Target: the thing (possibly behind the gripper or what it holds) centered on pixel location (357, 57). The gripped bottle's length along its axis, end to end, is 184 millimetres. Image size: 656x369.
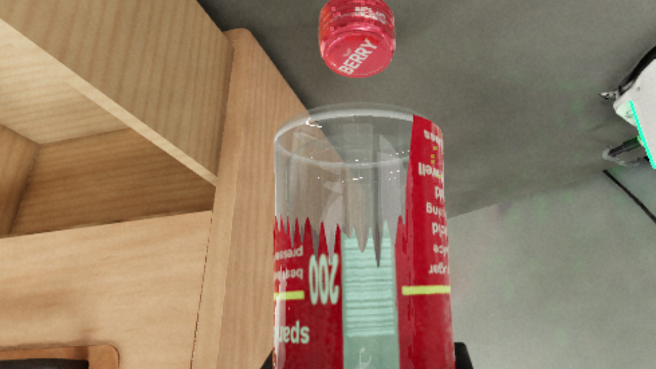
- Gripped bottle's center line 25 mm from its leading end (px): (360, 205)
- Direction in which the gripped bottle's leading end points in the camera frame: [-0.04, -0.97, 0.23]
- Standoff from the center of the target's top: 32.2 mm
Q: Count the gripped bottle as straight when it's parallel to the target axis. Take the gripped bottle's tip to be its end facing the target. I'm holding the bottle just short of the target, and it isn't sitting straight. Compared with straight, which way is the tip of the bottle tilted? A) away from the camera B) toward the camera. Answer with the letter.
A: B
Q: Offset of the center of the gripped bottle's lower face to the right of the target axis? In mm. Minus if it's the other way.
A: -0.1
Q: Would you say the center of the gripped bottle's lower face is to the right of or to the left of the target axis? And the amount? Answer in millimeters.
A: Left, 0.1 mm
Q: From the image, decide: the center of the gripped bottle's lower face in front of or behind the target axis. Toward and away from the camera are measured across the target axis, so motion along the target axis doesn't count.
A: In front
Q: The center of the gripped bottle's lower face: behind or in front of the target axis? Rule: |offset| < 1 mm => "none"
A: In front
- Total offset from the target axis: 2.5 mm
